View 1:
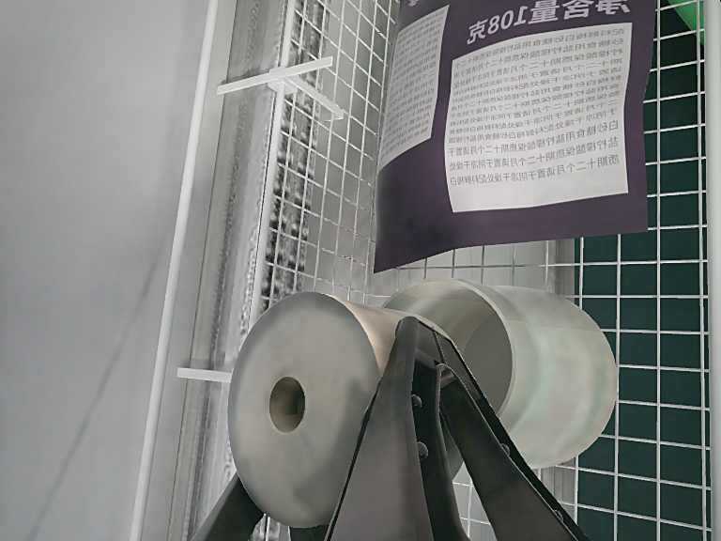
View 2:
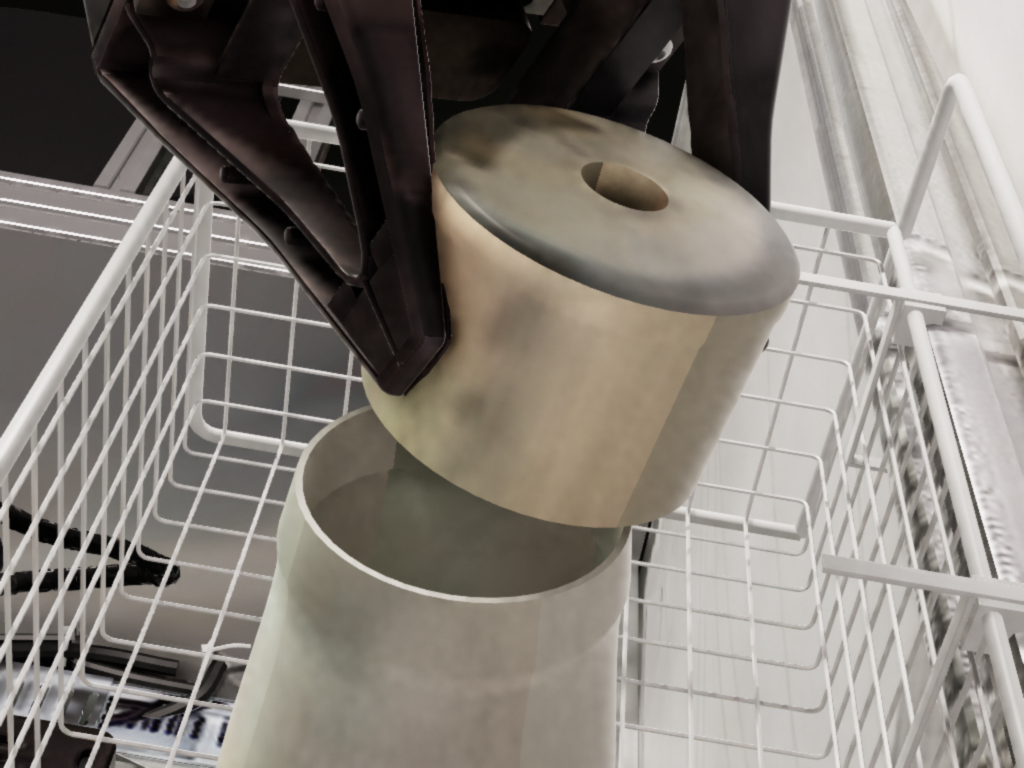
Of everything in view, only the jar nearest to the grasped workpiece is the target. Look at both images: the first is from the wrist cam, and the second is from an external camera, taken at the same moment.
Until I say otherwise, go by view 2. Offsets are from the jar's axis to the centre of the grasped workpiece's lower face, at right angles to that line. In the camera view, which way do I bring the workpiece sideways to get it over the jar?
To the left
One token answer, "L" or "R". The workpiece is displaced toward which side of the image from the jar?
R
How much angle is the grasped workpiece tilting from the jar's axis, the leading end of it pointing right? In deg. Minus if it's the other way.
-9
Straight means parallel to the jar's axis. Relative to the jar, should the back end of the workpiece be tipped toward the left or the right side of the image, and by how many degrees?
Toward the left side, 9 degrees
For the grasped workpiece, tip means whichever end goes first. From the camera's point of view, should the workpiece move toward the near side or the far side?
Toward the near side.
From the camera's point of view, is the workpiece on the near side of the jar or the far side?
The far side.
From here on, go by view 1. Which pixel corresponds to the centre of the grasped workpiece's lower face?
[392, 406]
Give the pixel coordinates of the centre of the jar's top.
[431, 361]
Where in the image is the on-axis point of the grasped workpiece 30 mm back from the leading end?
[307, 404]
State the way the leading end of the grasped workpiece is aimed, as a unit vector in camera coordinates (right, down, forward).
[0.68, 0.18, 0.72]
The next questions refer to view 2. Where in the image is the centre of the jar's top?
[466, 489]
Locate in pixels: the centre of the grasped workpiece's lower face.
[533, 409]
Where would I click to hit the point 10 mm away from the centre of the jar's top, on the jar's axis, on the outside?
[477, 429]
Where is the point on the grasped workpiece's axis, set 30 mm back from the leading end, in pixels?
[608, 227]
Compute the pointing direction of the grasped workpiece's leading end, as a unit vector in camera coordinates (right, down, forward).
[-0.32, 0.80, 0.51]
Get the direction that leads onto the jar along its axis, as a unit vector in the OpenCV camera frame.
[-0.16, 0.83, 0.53]
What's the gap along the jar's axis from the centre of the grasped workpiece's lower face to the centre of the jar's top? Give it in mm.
7 mm
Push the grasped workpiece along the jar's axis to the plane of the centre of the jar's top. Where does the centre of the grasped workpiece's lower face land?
[525, 446]
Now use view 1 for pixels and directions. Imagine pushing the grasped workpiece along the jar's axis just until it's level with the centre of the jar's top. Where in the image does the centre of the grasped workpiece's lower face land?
[404, 406]
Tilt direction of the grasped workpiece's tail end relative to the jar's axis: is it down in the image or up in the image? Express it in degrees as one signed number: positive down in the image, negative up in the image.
1
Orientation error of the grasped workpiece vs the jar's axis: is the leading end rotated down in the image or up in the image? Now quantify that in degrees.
up, 1°
